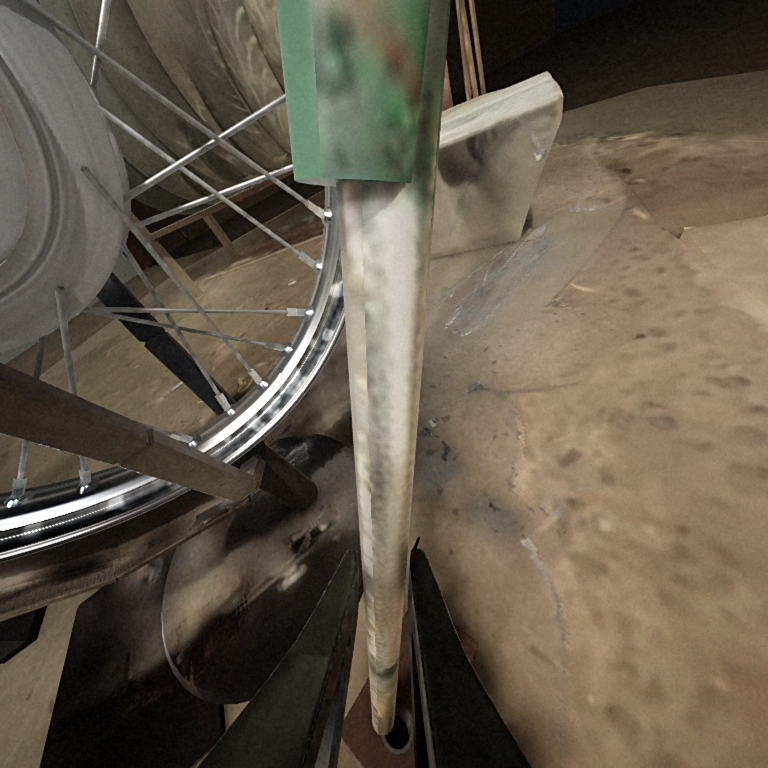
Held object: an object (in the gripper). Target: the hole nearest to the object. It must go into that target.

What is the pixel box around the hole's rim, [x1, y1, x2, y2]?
[383, 707, 410, 749]

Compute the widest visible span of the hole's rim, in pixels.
42 px

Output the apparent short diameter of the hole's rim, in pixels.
27 px

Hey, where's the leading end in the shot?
(383, 718)

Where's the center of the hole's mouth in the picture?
(397, 727)

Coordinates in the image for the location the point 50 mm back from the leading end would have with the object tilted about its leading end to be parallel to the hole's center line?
(384, 694)

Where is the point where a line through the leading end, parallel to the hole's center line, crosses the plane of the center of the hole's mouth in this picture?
(383, 719)

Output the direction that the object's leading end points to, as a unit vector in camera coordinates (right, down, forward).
[-0.01, 0.86, 0.51]

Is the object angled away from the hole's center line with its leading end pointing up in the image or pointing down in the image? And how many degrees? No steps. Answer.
down, 1°

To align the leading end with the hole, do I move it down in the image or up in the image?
down

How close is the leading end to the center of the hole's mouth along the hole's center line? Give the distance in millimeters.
Unclear from nearly end-on: probably 0 to 17 mm. A look from the side would settle it.

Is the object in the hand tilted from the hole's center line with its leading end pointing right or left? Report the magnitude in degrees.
0°

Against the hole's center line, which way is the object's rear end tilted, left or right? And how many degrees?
0°
